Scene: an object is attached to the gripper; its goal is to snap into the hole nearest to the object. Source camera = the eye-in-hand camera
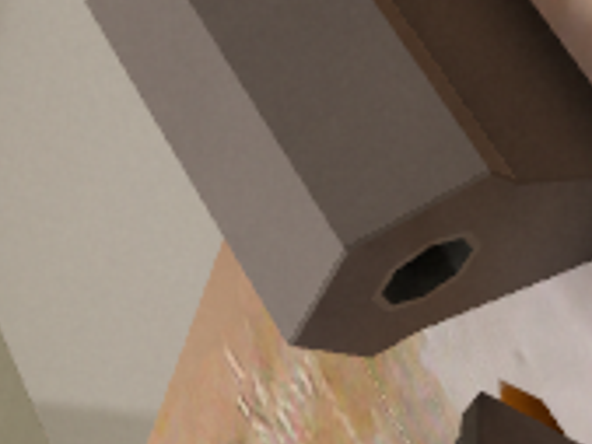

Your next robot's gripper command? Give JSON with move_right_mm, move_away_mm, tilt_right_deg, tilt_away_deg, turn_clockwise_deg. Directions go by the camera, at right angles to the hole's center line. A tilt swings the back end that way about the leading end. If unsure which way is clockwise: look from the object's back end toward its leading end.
{"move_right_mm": -0.2, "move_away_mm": -3.3, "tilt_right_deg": 0, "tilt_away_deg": -6, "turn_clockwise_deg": 0}
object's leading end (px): [498, 378]
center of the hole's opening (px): [427, 271]
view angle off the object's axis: 78°
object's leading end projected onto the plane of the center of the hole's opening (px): [434, 279]
